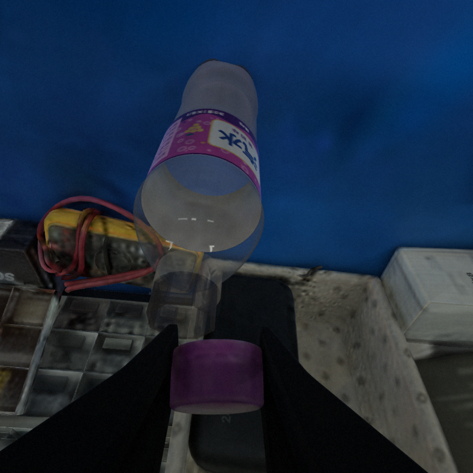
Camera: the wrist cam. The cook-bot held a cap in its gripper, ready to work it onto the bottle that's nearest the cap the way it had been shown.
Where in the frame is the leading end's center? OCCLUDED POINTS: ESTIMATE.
(217, 352)
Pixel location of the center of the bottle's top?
(181, 321)
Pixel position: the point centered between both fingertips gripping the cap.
(219, 338)
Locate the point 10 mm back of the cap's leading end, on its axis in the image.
(217, 384)
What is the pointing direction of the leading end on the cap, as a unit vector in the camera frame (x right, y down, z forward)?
[-0.02, -0.81, 0.58]
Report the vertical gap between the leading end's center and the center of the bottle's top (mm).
8
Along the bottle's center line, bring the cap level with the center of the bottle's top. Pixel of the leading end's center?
(219, 330)
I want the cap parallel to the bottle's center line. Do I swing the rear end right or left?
left
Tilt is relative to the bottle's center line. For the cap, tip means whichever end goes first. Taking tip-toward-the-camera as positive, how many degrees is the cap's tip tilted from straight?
11 degrees
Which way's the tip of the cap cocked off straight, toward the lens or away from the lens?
Toward
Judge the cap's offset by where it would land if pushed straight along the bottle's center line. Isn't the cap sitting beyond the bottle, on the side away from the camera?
Yes
